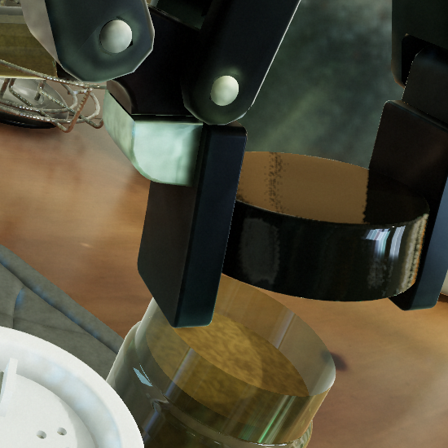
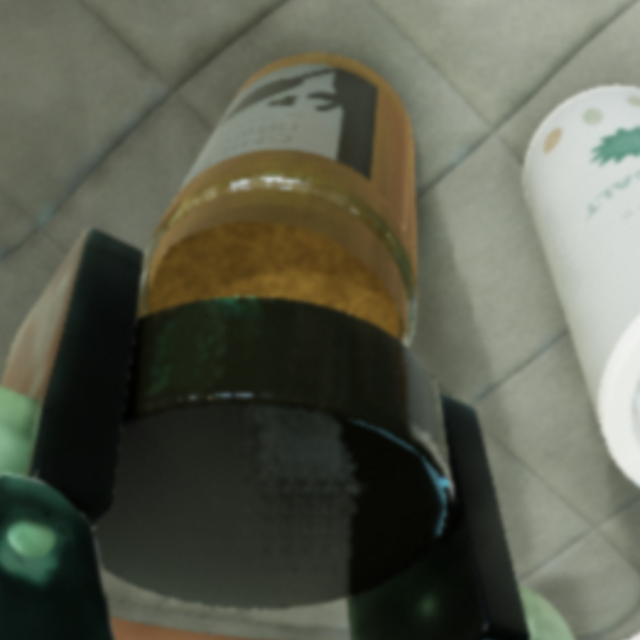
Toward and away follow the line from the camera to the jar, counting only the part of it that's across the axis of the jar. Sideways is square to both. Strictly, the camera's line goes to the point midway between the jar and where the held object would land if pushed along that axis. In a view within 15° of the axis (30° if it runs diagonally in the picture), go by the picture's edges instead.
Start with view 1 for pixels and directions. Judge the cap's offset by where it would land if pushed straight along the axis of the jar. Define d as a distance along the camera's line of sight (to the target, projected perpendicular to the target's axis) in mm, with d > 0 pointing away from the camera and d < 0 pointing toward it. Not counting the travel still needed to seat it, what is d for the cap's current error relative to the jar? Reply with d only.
-2.5
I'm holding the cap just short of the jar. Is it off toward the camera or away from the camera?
It's off toward the camera.
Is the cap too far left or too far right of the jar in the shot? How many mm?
Right, 2.1 mm
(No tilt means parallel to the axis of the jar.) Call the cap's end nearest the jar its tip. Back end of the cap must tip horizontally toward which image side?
Right
